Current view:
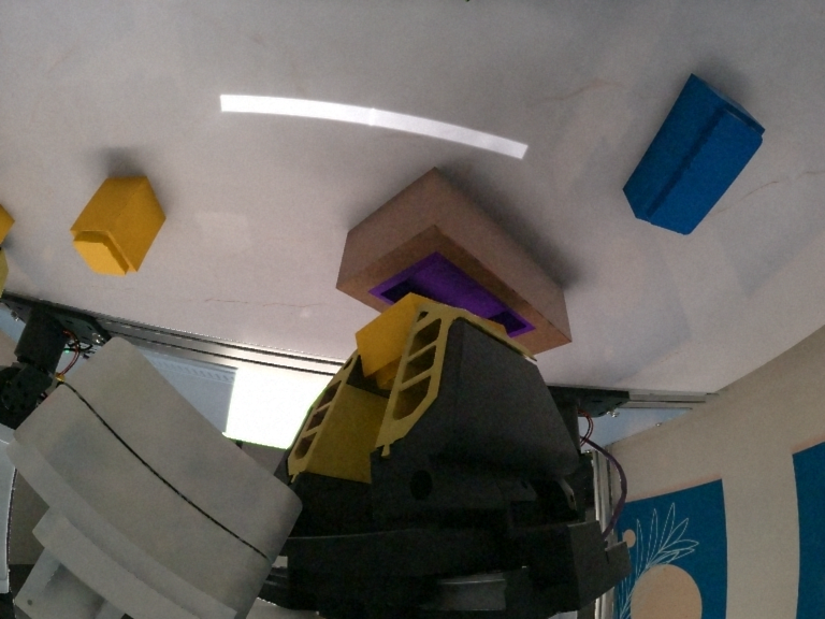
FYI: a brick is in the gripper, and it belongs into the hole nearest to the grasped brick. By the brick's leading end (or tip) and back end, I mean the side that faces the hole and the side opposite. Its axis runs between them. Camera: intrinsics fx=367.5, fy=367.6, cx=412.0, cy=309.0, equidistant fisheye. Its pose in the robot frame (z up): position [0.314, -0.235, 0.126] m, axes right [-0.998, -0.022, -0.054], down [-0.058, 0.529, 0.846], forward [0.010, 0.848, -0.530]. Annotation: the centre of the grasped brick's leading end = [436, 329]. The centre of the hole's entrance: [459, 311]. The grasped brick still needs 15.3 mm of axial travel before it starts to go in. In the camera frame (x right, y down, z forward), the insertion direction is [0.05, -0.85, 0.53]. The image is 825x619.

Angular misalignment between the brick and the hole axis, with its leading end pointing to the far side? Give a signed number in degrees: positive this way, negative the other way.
-4
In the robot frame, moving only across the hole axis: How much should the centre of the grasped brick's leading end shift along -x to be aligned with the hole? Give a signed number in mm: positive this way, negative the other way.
11
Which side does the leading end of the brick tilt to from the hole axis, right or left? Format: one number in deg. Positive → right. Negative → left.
-16
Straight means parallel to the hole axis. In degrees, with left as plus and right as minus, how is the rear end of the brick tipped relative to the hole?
-16°
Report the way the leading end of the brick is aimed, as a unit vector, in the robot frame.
[0.28, -0.04, -0.96]
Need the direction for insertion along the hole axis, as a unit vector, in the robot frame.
[0.00, 0.00, -1.00]
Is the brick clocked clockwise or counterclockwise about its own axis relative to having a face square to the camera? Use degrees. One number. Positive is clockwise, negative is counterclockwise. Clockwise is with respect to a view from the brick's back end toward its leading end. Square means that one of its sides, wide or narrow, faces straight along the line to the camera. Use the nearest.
-35
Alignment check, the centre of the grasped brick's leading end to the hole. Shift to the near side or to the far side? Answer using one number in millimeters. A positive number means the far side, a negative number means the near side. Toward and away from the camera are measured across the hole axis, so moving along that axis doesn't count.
10
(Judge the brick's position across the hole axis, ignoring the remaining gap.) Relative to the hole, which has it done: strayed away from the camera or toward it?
toward
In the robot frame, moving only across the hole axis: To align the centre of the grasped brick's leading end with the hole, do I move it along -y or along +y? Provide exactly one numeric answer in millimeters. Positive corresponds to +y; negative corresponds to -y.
9
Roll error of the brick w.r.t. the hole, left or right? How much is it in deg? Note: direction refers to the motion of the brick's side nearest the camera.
0°
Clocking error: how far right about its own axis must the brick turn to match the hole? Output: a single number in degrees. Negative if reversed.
0
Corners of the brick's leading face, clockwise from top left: [354, 333], [410, 291], [503, 325], [453, 353]
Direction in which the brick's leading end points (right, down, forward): [-0.22, -0.85, 0.48]
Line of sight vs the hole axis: 58°
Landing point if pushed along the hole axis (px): [437, 299]
